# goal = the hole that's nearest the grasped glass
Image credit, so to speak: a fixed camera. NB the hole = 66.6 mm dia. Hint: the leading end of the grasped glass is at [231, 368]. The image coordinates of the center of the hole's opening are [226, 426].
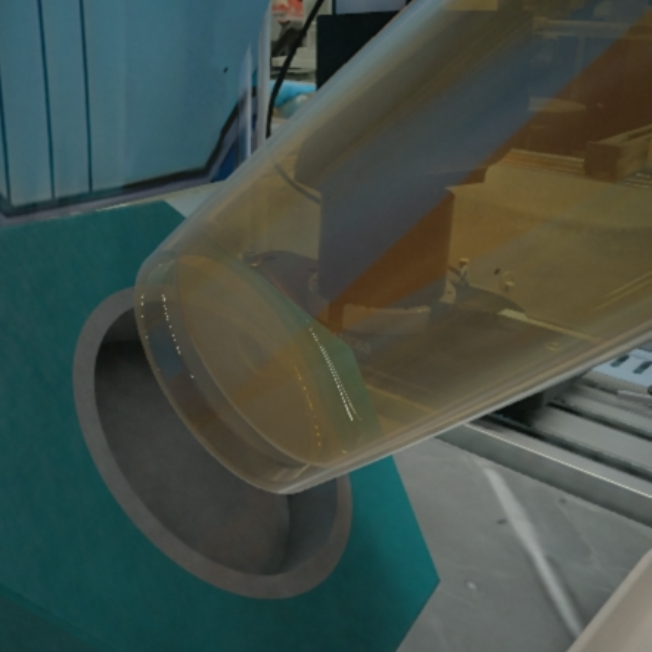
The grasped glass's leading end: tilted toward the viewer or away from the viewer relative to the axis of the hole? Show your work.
If it were straight, the grasped glass would be seen about 55° from end-on
It's seen about 63° from end-on
Its back end leans 63 - 55 = 8° away from the viewer, so its leading end points toward the viewer
Final answer: Toward
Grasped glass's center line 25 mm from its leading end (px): [323, 307]
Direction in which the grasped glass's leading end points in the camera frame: [-0.77, 0.53, 0.37]
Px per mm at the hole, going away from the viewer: 2.9
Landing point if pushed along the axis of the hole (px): [204, 391]
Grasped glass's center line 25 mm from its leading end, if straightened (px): [309, 302]
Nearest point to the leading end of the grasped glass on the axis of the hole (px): [254, 404]
